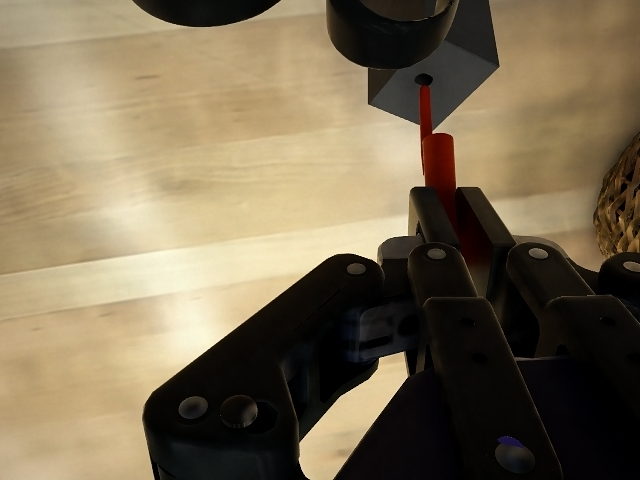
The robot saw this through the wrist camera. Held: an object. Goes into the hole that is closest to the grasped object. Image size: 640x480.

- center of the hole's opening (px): (423, 79)
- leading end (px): (424, 86)
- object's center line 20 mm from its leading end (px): (427, 139)
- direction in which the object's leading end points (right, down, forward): [0.02, -0.95, 0.33]
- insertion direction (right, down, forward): [0.04, -0.86, 0.50]
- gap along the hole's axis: 2.9 mm
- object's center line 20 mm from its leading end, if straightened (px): (427, 132)
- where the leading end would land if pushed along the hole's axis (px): (424, 80)

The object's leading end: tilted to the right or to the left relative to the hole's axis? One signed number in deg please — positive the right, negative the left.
0.9

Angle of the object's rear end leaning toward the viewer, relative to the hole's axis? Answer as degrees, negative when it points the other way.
-11.2

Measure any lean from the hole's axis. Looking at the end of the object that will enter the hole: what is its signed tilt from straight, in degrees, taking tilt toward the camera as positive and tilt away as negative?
11.2°
